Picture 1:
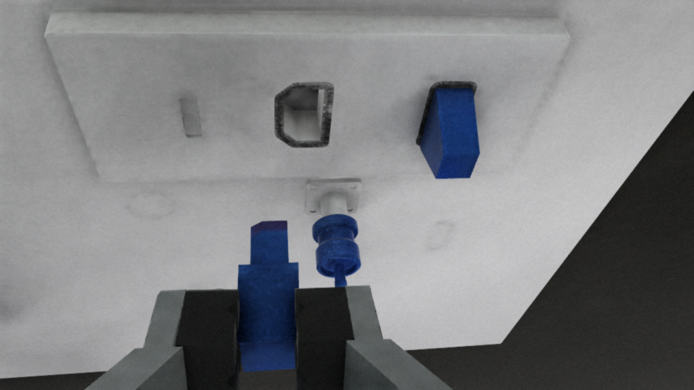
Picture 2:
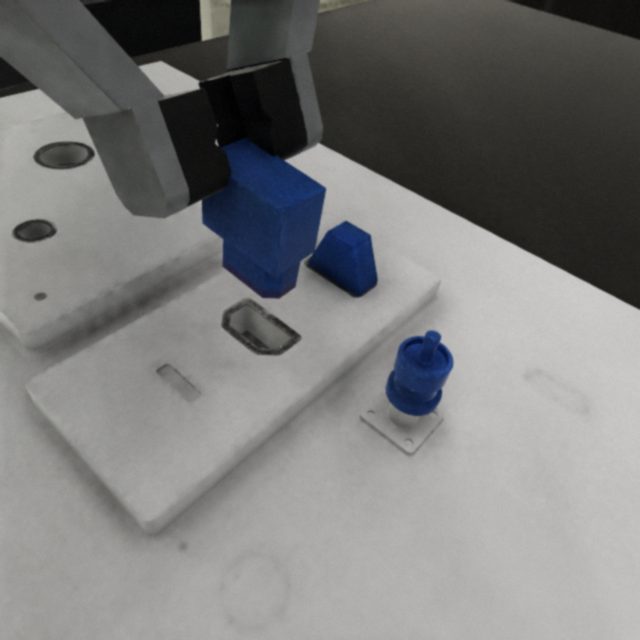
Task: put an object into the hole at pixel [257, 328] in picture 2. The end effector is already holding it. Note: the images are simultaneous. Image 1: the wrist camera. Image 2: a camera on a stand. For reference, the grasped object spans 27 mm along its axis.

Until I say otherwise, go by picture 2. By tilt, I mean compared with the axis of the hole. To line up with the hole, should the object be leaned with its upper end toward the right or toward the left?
Its upper end should be leaned toward the left.
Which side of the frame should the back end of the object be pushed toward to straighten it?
Left
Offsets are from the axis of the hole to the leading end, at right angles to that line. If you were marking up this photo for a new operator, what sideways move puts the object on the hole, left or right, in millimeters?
Right, 1 mm
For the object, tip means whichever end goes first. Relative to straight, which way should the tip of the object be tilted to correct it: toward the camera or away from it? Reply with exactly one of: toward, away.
toward
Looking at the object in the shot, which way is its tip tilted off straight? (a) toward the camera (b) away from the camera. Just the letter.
b
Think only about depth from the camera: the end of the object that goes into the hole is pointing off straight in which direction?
Away from the camera
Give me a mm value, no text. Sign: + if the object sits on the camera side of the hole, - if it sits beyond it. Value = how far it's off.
12
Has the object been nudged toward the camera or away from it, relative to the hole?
Toward it
